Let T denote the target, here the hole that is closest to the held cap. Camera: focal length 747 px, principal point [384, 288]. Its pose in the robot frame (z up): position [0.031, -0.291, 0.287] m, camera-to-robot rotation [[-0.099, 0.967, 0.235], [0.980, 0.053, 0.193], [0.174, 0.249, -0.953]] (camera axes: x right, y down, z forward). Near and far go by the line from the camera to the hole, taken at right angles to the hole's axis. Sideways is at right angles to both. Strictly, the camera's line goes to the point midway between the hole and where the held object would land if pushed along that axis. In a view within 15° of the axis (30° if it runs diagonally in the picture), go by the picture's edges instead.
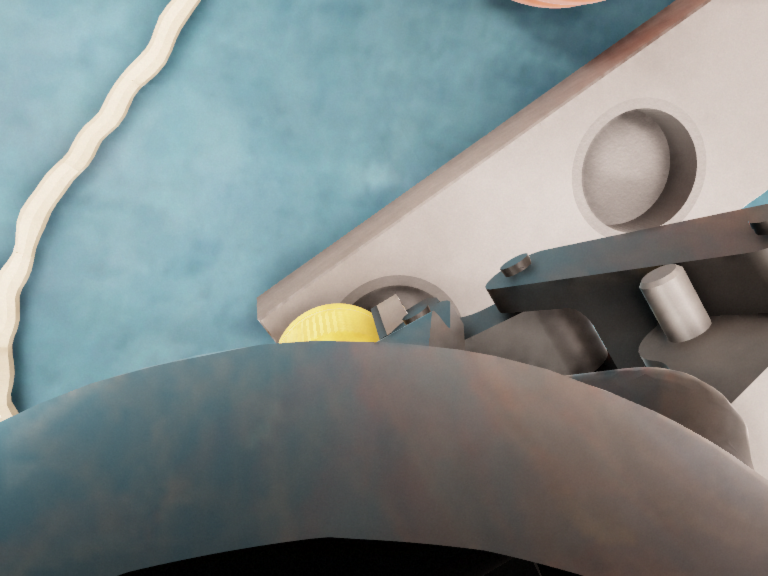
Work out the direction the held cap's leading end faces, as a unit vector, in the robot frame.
[-0.02, 0.06, -1.00]
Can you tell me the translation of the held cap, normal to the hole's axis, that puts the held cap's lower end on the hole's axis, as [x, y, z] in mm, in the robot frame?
[-3.4, 14.5, 0.0]
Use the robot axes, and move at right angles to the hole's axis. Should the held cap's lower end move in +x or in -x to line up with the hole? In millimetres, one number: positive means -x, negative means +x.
3
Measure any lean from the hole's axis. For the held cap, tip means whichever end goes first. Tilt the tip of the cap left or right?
Left
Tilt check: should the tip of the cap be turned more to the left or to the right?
left
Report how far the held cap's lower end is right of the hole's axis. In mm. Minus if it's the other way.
-14
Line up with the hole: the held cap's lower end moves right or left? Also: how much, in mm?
right, 14 mm
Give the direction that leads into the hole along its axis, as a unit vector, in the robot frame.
[0.00, 0.00, -1.00]
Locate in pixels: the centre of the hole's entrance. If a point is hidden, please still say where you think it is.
[395, 345]
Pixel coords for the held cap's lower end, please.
[337, 362]
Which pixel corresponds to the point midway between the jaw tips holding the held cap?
[342, 385]
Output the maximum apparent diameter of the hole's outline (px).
124 px
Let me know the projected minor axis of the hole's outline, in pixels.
114 px
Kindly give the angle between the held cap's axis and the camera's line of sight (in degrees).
21°
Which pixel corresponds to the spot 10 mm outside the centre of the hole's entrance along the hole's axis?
[403, 359]
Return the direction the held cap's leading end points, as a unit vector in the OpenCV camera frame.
[-0.12, -0.26, 0.96]
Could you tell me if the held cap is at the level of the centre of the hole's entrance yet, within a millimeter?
no
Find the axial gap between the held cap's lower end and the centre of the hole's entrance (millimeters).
4 mm
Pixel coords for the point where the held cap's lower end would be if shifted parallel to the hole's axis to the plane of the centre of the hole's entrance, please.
[334, 356]
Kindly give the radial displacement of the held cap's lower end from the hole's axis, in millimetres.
15 mm
